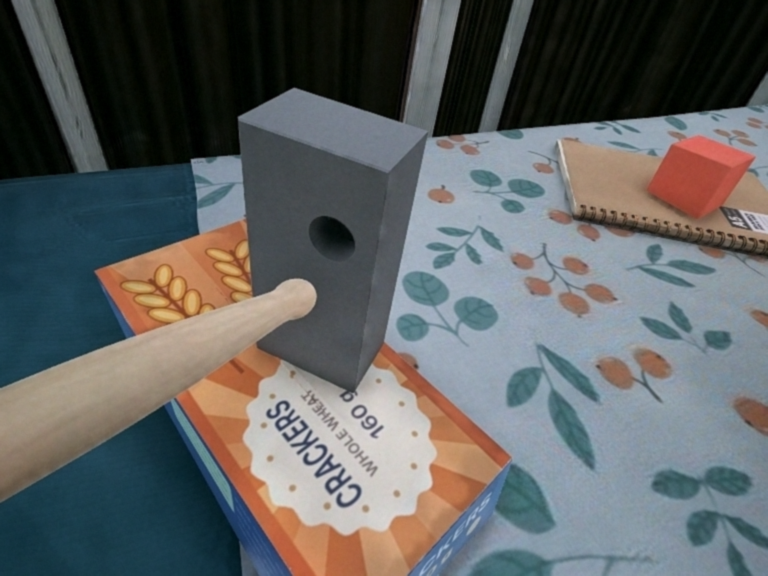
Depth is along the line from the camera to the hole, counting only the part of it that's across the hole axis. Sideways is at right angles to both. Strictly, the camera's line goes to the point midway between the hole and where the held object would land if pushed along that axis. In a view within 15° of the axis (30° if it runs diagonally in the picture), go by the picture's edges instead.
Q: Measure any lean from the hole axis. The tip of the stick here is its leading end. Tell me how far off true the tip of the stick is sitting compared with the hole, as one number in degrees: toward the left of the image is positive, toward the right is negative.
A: -16°

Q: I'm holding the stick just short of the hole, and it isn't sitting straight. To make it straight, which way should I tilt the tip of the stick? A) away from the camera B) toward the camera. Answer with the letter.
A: B

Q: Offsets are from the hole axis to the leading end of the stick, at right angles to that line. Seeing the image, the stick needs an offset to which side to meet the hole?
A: The left

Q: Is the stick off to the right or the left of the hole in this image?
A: The right

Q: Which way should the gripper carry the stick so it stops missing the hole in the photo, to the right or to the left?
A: It should carry it to the left.

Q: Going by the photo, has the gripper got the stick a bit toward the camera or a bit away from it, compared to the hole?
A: A bit away from the camera, 3 mm.

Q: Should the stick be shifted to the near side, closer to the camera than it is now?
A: Yes
